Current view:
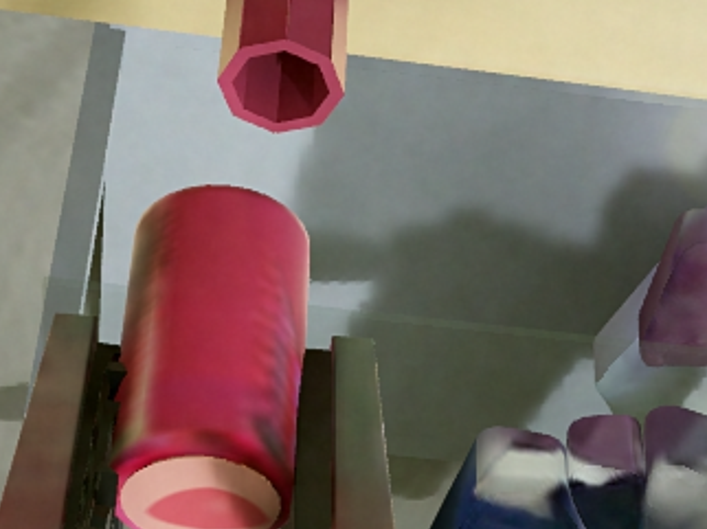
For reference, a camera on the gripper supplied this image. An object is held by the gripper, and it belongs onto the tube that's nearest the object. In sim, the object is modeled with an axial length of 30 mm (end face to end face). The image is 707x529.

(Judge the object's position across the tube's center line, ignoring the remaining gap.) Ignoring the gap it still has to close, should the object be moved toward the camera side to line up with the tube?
Yes
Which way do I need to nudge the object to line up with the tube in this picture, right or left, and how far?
Right, 4 mm
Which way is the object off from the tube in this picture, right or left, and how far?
Left, 4 mm
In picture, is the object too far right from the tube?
No
